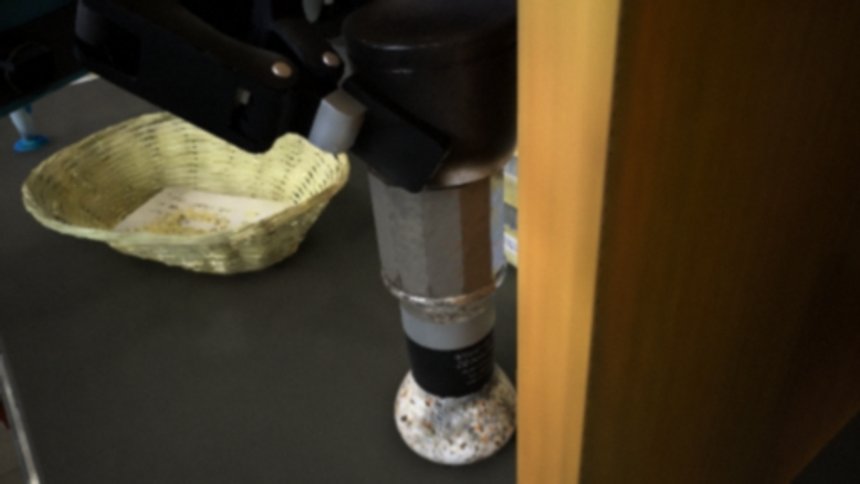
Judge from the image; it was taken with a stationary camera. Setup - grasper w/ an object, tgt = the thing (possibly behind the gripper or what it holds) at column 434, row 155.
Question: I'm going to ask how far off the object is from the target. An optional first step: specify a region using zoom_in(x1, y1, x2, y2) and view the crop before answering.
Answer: zoom_in(270, 0, 580, 310)
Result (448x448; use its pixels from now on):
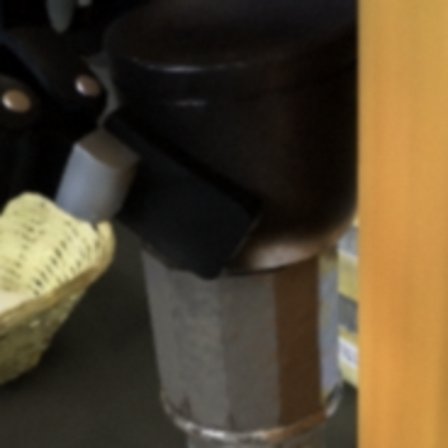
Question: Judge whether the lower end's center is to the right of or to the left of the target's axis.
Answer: right
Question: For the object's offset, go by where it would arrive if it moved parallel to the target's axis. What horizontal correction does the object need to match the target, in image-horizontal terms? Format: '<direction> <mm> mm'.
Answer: left 4.3 mm
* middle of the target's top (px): (237, 225)
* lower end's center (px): (253, 219)
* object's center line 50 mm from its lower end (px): (235, 17)
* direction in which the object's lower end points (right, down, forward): [0.10, 0.81, 0.58]
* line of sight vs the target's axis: 63°
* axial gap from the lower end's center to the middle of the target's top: 1.9 mm
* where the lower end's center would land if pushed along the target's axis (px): (254, 226)
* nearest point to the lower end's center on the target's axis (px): (236, 218)
